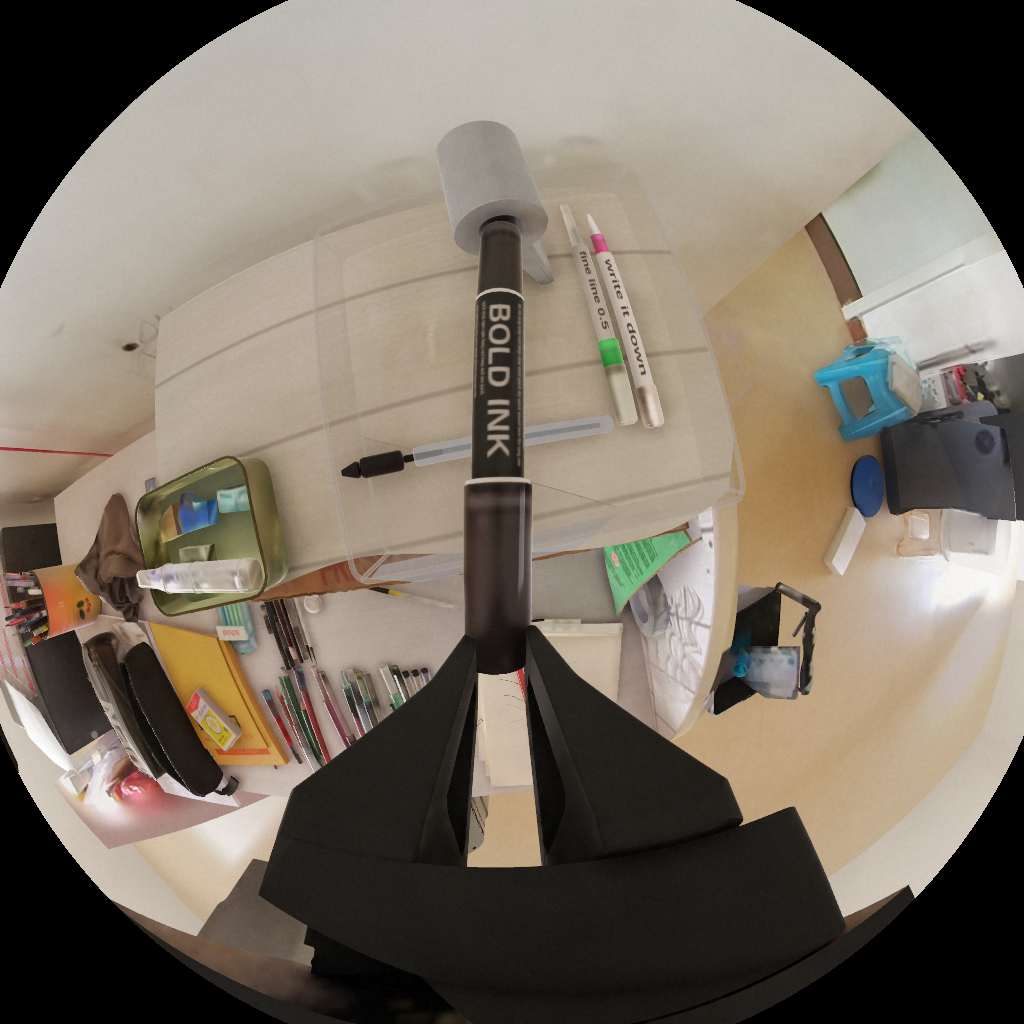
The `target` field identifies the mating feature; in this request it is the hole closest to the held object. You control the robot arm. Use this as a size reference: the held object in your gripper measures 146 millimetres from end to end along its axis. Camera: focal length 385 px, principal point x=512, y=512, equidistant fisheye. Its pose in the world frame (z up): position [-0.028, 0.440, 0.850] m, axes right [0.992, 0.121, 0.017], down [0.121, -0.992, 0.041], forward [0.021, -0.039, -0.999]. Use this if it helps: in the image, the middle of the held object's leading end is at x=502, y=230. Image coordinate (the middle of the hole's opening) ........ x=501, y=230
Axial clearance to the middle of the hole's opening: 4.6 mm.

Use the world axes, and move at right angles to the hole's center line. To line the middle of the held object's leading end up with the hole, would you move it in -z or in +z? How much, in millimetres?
-z, 5.6 mm

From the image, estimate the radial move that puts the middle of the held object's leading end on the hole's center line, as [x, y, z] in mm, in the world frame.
[0.7, 0.3, -5.6]

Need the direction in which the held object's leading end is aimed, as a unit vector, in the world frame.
[-0.12, 0.99, -0.06]

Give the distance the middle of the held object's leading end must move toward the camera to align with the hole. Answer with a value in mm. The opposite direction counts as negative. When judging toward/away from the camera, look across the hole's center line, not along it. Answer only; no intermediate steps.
-5.7

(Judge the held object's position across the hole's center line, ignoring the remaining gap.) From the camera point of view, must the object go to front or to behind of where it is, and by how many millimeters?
To behind, 5.7 mm

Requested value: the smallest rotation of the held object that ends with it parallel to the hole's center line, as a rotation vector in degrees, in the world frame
[3, 1, 12]

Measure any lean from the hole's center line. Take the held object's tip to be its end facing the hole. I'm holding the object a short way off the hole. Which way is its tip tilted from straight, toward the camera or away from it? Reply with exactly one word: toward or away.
away

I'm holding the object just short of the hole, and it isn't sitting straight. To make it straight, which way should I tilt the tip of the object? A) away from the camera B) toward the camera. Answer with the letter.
B

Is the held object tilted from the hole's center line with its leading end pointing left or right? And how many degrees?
Right, 11.5°

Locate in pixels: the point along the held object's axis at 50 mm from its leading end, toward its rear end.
x=500, y=348

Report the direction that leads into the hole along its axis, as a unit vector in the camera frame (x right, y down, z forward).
[-0.21, -0.98, -0.04]

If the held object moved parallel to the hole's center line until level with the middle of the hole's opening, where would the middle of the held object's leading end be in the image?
x=499, y=221

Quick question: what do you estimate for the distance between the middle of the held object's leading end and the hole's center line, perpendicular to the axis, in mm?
5.7 mm
